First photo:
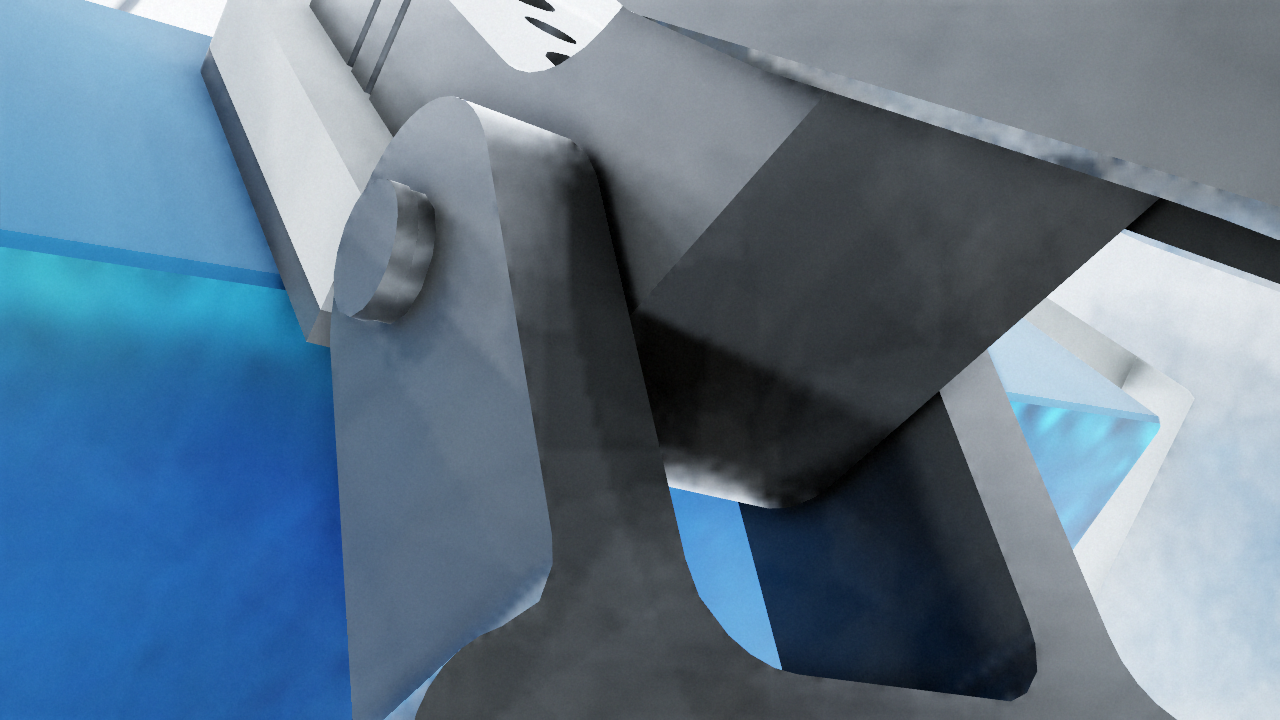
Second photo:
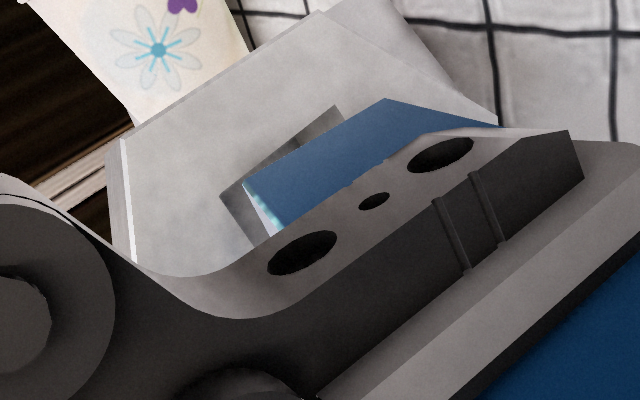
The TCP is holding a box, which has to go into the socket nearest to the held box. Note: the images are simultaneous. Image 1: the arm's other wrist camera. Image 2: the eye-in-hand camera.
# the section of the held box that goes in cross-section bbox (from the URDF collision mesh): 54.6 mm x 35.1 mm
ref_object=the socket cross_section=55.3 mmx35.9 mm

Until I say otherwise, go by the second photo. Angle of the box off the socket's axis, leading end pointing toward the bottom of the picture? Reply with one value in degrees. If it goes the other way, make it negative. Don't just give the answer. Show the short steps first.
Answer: Leading end at (362, 243)
50 mm back along its center line: (465, 336)
If it were straight, that would be at (500, 250)
The difference has a component of 87.9 px toward the bottom of the picture
At about 6.5 px/mm, that's 87.9 / 6.5 = 13.5 mm
Its rear end leans asin(13.5 / 50) = 16° that way, so its leading end points toward the top of the picture
=> -16
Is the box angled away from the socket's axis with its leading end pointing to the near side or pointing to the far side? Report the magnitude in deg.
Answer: 5° to the far side
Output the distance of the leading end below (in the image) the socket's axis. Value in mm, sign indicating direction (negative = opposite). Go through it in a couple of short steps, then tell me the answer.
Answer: Leading end at (362, 243), socket at (341, 242)
Gap along the axis ≈ 11.0 mm
Pushed straight in, it lands at (342, 241)
Its miss has a component of 0.8 px toward the top of the picture
Scale that way ≈ 4.23 px/mm
Offset = 0.8 / 4.23 = 0.2 mm
=> -0.2
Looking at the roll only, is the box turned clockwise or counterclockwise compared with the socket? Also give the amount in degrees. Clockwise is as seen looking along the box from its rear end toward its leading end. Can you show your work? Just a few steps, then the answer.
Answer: Across its leading end, its midline runs from (294, 281) to (428, 205)
Matched to the socket, that would run from (297, 287) to (426, 199)
So it's rolled about 5° clockwise
=> 5° clockwise
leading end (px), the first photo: (900, 529)
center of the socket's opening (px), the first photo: (976, 531)
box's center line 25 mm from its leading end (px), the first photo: (758, 529)
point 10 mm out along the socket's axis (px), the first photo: (908, 530)
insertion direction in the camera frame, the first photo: [0.87, 0.07, 0.49]
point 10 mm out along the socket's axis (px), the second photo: (359, 243)
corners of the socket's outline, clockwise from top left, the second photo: (214, 190), (334, 104), (453, 288), (349, 382)
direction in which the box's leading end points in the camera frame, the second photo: [-0.26, -0.23, 0.94]
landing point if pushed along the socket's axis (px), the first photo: (974, 530)
